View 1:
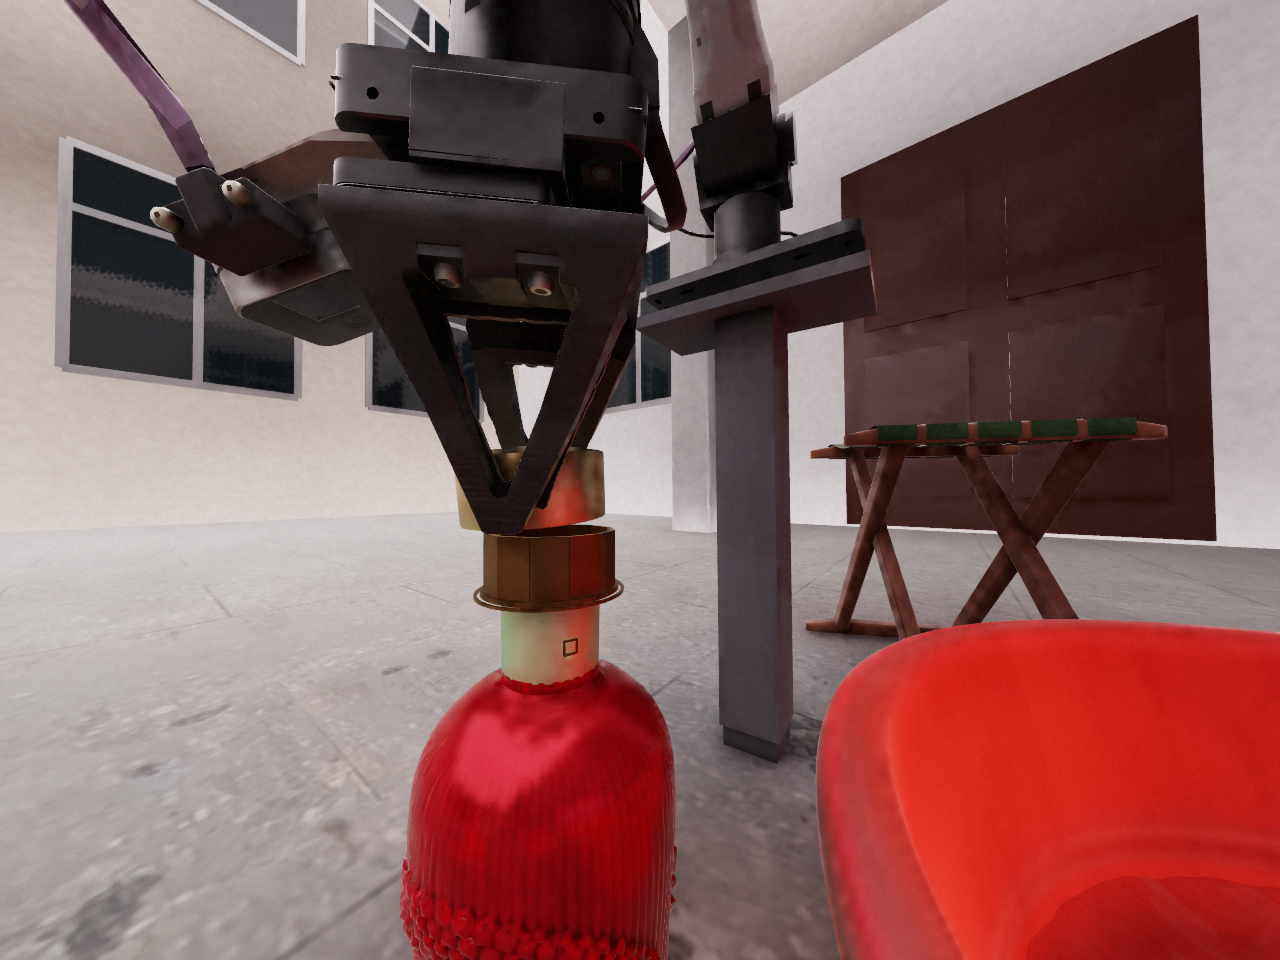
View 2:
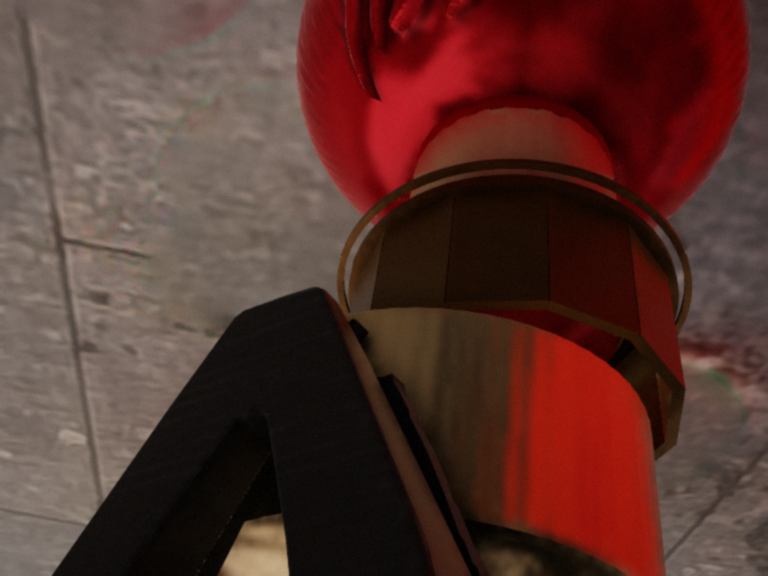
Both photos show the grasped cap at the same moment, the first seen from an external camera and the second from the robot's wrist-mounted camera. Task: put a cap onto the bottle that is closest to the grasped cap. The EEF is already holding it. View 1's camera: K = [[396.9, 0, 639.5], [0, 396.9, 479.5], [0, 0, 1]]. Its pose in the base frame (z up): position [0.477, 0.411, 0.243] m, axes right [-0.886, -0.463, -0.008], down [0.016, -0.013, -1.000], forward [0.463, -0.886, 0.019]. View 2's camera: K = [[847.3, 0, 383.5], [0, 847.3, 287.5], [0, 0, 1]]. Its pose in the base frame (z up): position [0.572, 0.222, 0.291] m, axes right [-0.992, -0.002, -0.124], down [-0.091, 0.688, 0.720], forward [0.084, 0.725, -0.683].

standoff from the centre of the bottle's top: 0.32 cm
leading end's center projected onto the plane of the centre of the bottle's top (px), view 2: [445, 407]
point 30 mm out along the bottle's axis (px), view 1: [551, 439]
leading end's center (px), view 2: [443, 428]
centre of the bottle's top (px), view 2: [505, 416]
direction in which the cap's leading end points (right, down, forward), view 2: [0.14, -0.77, 0.62]
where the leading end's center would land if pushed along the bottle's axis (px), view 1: [536, 528]

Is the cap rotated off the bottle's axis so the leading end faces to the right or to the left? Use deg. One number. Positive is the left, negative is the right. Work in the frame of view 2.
-1

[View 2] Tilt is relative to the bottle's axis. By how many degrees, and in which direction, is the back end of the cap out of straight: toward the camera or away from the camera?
4°, away from the camera

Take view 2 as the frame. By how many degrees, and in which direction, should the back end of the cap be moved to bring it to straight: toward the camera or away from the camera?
4°, toward the camera
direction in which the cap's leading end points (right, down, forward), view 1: [0.06, 1.00, 0.04]
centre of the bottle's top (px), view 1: [551, 529]
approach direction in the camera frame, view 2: [0.12, -0.72, 0.68]

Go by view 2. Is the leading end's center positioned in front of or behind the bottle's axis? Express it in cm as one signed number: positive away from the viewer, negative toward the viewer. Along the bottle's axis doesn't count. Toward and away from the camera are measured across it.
-0.09

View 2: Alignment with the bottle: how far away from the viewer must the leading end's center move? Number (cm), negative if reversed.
0.09
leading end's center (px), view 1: [536, 519]
